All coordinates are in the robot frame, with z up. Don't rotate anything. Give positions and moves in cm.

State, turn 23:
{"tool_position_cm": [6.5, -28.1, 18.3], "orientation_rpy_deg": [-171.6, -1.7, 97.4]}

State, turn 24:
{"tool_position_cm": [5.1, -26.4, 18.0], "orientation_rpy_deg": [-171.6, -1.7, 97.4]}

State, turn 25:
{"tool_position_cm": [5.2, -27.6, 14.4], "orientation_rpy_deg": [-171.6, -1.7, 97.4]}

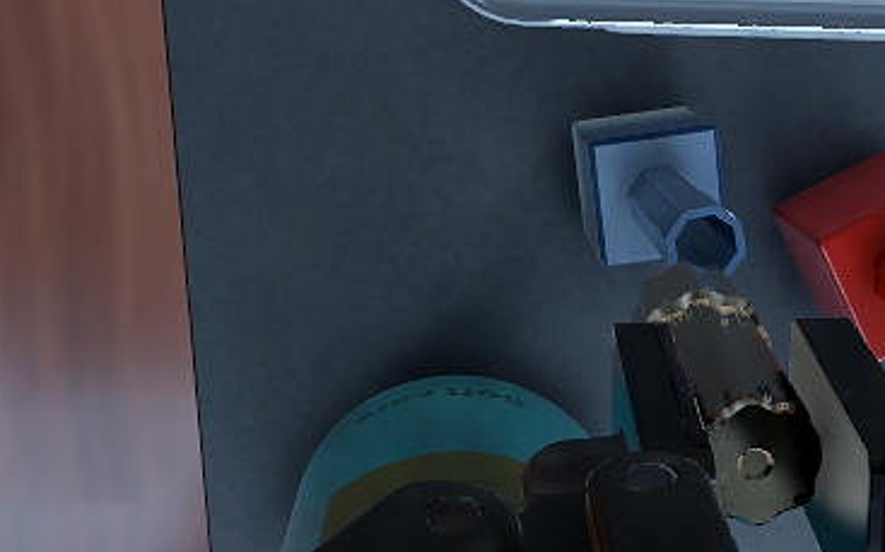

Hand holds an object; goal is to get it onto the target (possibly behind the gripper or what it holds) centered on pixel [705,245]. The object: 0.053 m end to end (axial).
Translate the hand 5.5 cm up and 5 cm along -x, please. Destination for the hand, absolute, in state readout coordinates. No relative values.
[0.2, -27.6, 19.9]
